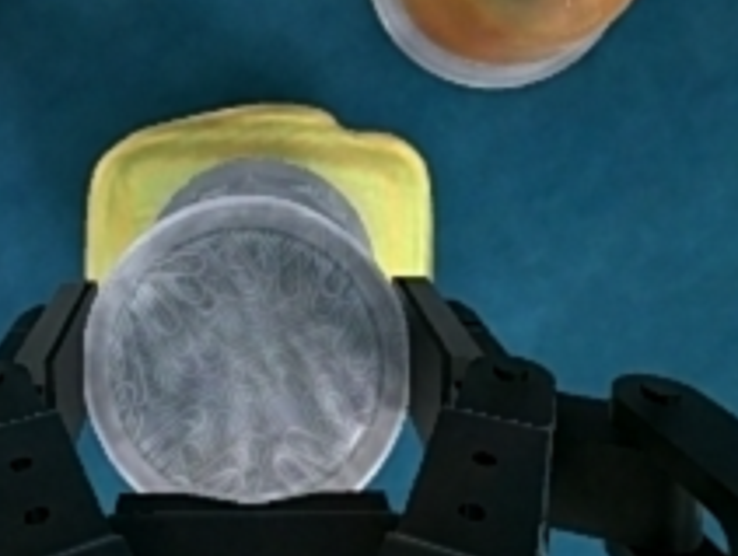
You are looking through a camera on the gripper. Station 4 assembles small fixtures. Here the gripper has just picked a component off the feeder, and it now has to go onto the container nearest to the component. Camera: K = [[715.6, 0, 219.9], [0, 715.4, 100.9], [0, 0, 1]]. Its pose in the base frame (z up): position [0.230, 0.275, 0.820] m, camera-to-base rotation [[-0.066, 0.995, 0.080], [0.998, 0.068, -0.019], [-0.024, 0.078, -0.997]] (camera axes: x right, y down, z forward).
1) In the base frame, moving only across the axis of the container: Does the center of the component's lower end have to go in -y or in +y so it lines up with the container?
+y
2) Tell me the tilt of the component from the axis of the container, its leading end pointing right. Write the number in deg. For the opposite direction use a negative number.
-1
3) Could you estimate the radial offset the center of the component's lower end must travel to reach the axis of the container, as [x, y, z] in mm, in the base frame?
[-0.1, 4.0, 0.0]
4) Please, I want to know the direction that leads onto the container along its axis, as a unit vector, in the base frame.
[0.00, 0.00, -1.00]
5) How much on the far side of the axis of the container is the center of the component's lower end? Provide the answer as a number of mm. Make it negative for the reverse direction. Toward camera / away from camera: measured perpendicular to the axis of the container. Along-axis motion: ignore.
0
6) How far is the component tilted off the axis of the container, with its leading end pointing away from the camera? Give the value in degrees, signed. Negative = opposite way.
8
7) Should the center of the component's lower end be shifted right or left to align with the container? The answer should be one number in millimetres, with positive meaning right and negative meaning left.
4
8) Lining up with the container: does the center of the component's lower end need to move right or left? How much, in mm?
right, 4 mm
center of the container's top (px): [259, 285]
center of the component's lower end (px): [245, 350]
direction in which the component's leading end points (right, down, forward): [0.02, 0.07, 1.00]
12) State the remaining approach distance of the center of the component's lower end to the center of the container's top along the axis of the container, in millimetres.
Hard to tell at this size: roughly 28 to 47 mm. A closer look would settle it.
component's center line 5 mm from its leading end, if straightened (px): [245, 361]
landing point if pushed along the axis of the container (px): [243, 284]
